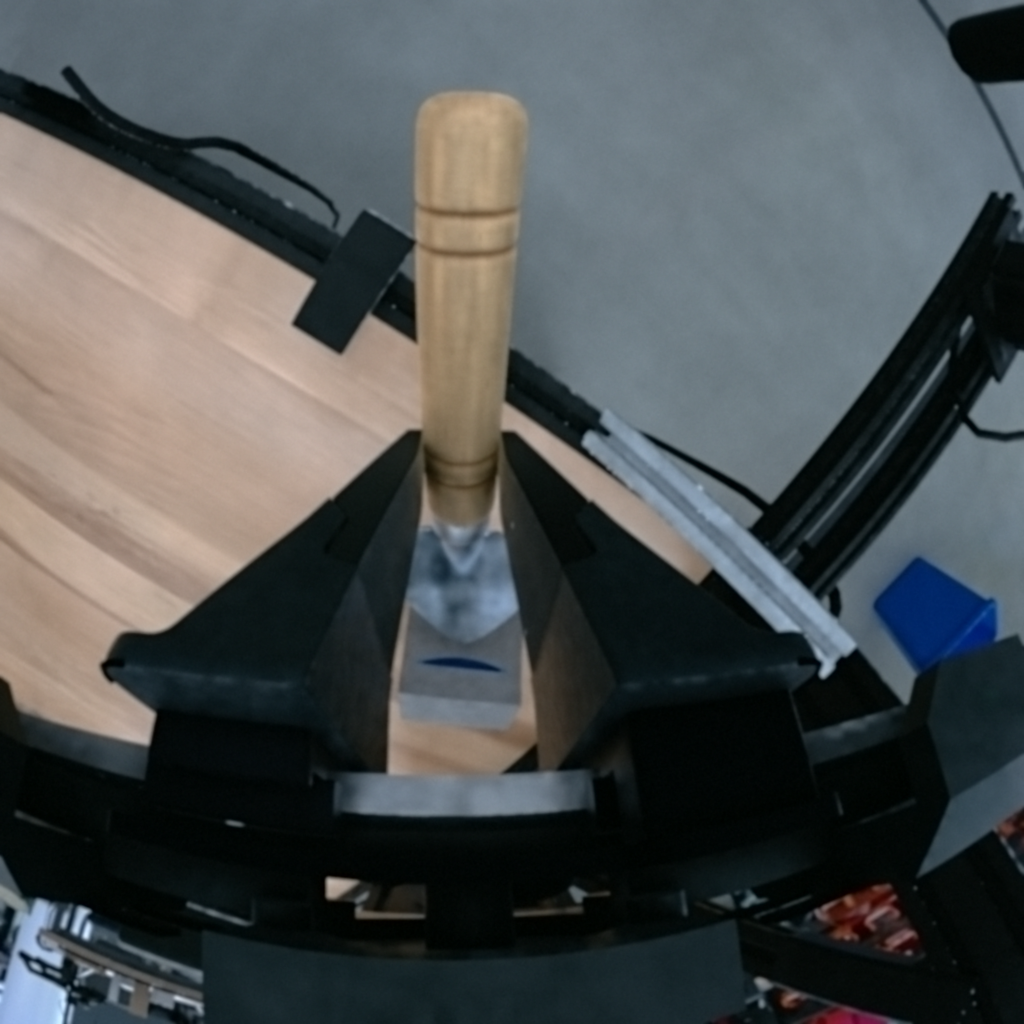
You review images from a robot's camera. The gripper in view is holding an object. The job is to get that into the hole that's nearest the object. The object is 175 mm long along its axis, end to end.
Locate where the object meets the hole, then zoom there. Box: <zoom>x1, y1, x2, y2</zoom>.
<zoom>350, 450, 670, 770</zoom>
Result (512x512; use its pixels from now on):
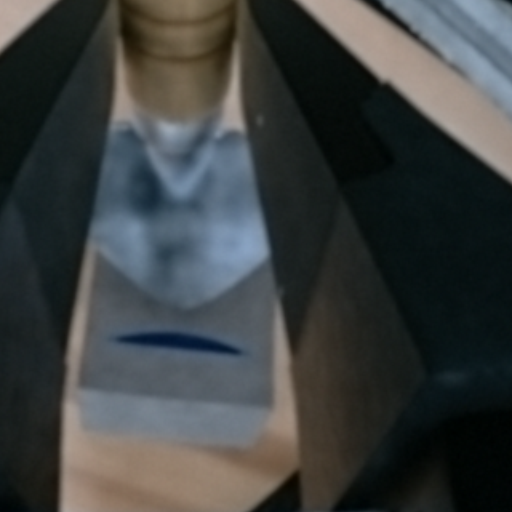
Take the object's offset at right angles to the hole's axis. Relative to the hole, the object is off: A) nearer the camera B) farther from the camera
B
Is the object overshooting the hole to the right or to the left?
left
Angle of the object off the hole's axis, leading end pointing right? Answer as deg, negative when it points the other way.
5
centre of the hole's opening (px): (179, 341)
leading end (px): (181, 307)
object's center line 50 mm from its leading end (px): (180, 194)
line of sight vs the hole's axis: 23°
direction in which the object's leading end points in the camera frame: [-0.08, 0.64, 0.76]
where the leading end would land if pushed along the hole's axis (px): (176, 330)
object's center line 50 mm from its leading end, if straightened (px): (203, 196)
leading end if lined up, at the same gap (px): (184, 318)
